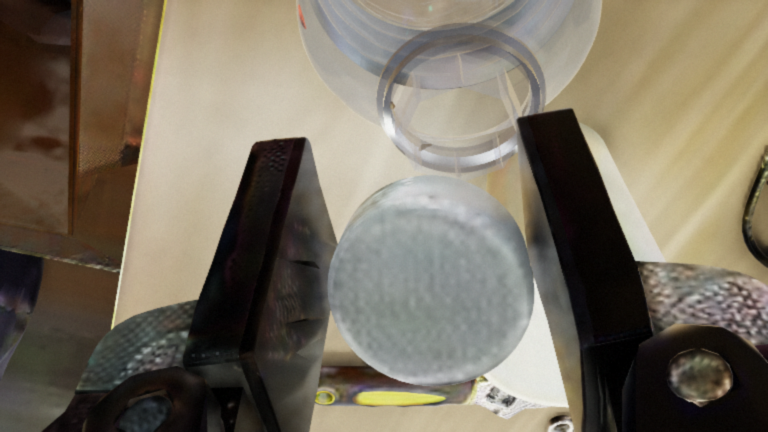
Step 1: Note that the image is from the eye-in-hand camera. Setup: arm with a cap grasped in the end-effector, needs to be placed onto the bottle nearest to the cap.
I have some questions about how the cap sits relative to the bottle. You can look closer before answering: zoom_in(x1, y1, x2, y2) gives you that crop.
zoom_in(270, 0, 680, 410)
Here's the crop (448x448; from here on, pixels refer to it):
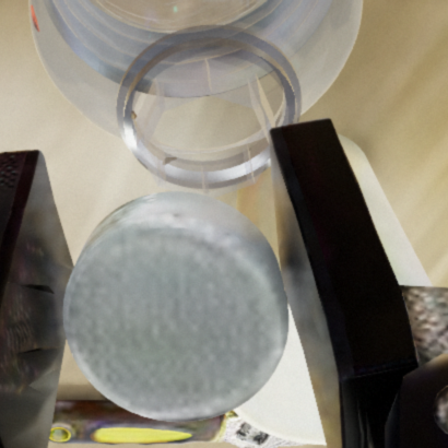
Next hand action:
Tilt the cap's back end 22° farther from the camera, pivoting on its leading end. Shift the cap 6 mm right and 2 mm farther from the camera. Then guide it straight on.
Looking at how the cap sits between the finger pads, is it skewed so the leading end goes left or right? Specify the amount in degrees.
1° left
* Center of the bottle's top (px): (207, 146)
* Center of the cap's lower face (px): (178, 291)
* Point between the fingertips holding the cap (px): (167, 196)
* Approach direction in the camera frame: [0.00, -0.68, 0.73]
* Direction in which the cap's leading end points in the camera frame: [0.07, -0.37, 0.93]
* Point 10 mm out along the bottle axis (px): (212, 188)
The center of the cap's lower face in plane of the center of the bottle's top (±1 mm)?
No
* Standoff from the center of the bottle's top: 31 mm
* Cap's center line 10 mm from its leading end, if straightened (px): (181, 353)
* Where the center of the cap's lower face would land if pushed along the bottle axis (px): (169, 139)
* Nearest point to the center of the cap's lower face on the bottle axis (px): (223, 298)
